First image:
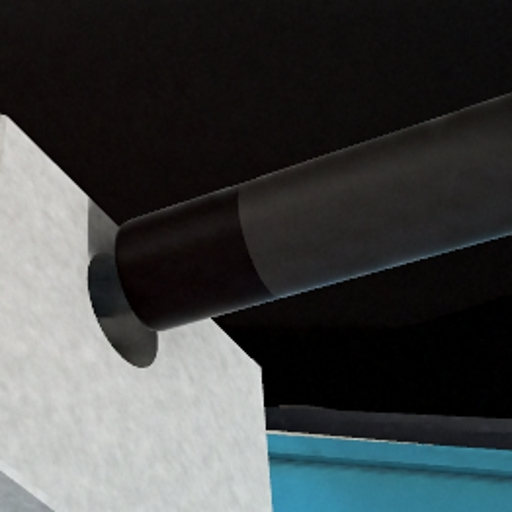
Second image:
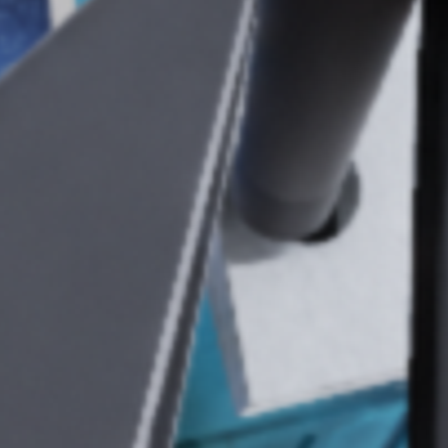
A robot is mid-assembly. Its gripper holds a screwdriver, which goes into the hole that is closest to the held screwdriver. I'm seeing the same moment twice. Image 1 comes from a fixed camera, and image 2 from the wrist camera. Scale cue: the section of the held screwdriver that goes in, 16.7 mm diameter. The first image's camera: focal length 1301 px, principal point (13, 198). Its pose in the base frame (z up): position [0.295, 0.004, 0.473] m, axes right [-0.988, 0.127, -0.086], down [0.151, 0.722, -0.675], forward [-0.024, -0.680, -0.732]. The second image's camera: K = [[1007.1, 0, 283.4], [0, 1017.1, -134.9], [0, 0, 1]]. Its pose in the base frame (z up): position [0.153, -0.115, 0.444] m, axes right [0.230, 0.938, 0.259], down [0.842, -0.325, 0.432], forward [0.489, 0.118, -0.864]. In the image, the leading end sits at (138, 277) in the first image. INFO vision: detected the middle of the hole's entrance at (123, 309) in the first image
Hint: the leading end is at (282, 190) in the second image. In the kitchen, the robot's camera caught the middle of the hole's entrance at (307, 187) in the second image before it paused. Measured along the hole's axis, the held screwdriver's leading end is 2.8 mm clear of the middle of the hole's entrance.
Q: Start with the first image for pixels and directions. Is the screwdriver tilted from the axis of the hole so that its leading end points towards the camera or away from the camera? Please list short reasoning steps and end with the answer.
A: If it were straight, the screwdriver would be seen about 65° from end-on
It's seen about 68° from end-on
Its tail end leans 68 - 65 = 3° away from the camera, so its leading end points towards the camera
Final answer: Towards
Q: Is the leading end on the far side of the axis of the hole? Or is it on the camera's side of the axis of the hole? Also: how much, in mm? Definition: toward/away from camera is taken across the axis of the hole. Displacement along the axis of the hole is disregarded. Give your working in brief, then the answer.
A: The first image: leading end at (138, 277), hole at (123, 309)
The second image: leading end at (282, 190), hole at (307, 187)
Let g be the gap along the axis, d the offset away from the first image's camera, and s the offset downward in the first image
s ≈ -3.3 mm
In the first image it looks 3.8 mm out along the axis: 0.9 g + 0.44 d = 3.8
In the second image it looks -3.4 mm across the axis (right is positive): -0.99 d + 0.11 s = -3.4
Solving: g = 2.7 mm, d = 3.1 mm
Final answer: 3.1 mm to the far side
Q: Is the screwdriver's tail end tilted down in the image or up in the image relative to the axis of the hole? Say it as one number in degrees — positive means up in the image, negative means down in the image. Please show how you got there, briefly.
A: Leading end at (138, 277)
50 mm back along its center line: (490, 170)
If it were straight, that would be at (470, 131)
The difference has a component of 43.9 px down in the image
At about 7.97 px/mm, that's 43.9 / 7.97 = 5.5 mm
Its tail end leans asin(5.5 / 50) = 6° that way, so its leading end points up in the image
Final answer: -6
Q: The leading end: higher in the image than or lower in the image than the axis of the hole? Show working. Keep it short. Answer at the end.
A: Leading end at (138, 277), hole at (123, 309)
Gap along the axis ≈ 2.8 mm
Pushed straight in, it lands at (122, 284)
Its miss has a component of 22.8 px up in the image
Scale that way ≈ 6.99 px/mm
Offset = 22.8 / 6.99 = 3.3 mm
Final answer: Higher
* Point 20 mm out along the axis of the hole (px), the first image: (245, 256)
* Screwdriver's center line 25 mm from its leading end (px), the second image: (299, 128)
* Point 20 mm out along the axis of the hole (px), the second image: (321, 156)
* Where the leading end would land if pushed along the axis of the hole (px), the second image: (281, 194)
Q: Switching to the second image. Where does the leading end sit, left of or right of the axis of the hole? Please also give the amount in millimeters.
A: 4.3 mm left
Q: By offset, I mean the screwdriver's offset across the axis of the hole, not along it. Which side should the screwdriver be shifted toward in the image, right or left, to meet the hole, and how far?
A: Right, 4.3 mm
